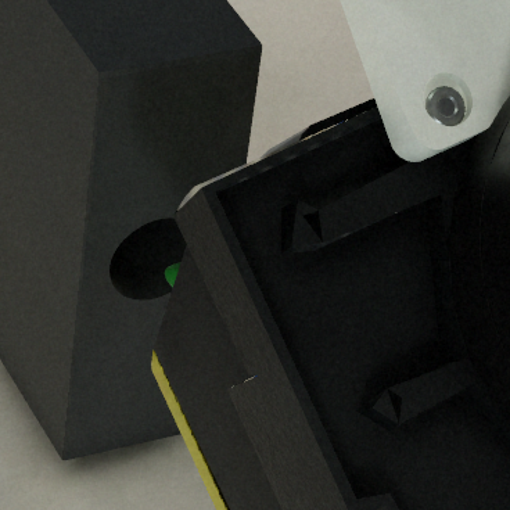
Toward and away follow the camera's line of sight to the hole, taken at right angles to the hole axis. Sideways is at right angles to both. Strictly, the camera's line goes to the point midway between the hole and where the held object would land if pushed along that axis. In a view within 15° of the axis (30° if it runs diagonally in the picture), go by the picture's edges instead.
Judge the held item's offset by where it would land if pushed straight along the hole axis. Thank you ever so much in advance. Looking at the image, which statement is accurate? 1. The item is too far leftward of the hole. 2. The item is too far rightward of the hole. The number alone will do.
2

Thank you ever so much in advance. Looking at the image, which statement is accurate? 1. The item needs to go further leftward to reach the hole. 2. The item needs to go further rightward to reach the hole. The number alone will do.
1

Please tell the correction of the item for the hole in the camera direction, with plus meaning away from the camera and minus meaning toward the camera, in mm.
+3 mm

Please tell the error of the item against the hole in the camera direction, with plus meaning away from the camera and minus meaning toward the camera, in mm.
-3 mm

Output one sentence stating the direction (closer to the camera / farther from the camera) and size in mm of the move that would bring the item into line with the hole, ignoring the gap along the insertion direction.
Move it 3 mm farther from the camera.

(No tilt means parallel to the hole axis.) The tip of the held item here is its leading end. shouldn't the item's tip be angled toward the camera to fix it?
yes

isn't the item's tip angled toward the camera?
no

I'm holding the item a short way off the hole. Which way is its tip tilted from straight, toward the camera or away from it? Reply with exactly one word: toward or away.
away

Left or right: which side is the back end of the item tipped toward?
Right

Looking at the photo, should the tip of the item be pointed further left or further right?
It should be pointed further right.

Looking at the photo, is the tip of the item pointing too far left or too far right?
It's pointing too far left.
